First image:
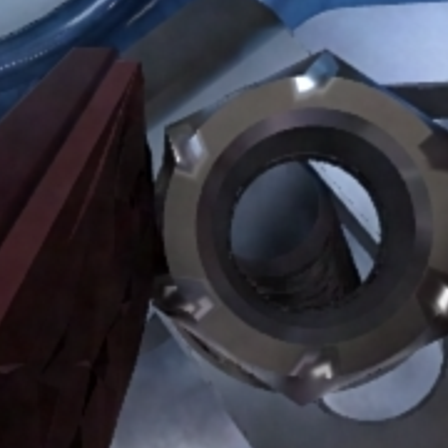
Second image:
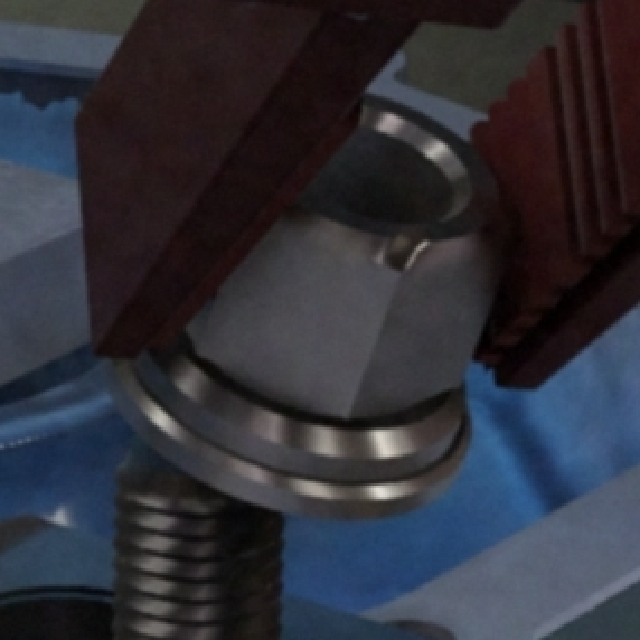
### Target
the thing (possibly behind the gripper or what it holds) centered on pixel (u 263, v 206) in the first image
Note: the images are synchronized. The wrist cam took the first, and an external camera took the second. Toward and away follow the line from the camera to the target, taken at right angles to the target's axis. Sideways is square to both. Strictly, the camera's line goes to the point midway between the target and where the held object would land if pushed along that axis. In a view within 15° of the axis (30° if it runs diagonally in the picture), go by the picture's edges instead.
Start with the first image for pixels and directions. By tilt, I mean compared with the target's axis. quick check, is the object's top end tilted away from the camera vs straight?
no
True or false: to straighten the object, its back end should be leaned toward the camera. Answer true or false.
false
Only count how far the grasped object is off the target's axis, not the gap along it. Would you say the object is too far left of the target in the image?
No
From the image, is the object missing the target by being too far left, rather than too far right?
No
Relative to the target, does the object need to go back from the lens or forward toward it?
Back from the lens, 7 mm.
